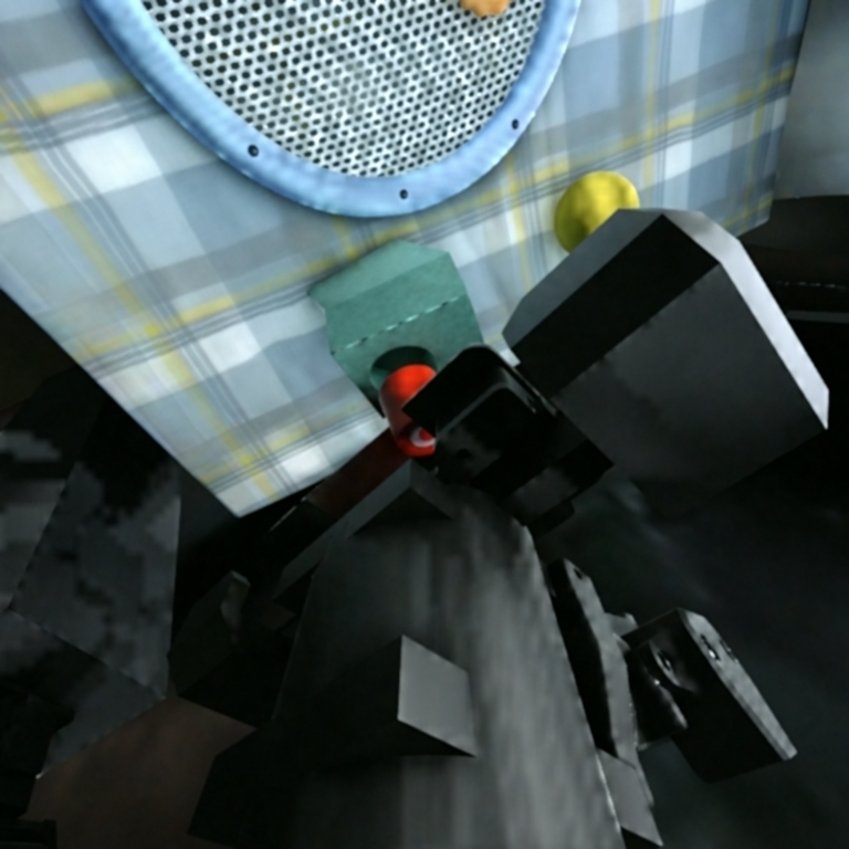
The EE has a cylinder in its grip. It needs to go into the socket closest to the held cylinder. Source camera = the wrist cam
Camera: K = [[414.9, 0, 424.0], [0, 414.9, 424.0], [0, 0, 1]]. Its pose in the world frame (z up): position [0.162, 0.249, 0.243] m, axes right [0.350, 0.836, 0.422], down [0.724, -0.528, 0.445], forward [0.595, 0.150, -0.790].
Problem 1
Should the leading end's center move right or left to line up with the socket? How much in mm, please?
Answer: 0.1 mm left
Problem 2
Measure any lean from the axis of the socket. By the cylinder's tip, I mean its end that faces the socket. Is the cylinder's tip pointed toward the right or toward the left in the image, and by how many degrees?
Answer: Toward the left, 7.6°
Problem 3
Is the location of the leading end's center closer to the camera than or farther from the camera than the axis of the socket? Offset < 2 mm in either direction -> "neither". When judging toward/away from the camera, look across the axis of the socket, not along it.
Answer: Farther
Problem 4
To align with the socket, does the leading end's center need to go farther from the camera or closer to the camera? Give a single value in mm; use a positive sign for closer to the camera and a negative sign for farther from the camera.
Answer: 4.4
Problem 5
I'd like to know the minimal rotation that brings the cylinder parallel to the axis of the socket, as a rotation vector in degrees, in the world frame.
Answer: [7, 1, -2]
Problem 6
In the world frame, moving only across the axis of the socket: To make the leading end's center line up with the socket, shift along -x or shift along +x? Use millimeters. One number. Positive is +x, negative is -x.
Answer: -4.1
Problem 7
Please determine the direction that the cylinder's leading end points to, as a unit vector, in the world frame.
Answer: [-0.28, 0.19, -0.94]
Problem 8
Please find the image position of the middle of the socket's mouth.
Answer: (403, 371)
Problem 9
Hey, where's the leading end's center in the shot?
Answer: (408, 389)
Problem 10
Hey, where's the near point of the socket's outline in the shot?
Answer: (397, 347)
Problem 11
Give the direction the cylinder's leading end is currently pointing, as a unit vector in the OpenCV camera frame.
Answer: [-0.34, -0.72, 0.60]
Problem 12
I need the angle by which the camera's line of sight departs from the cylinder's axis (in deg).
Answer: 47.5
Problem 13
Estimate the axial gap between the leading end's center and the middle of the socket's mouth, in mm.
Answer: 7.3
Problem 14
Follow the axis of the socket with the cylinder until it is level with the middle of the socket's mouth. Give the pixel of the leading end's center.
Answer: (405, 378)
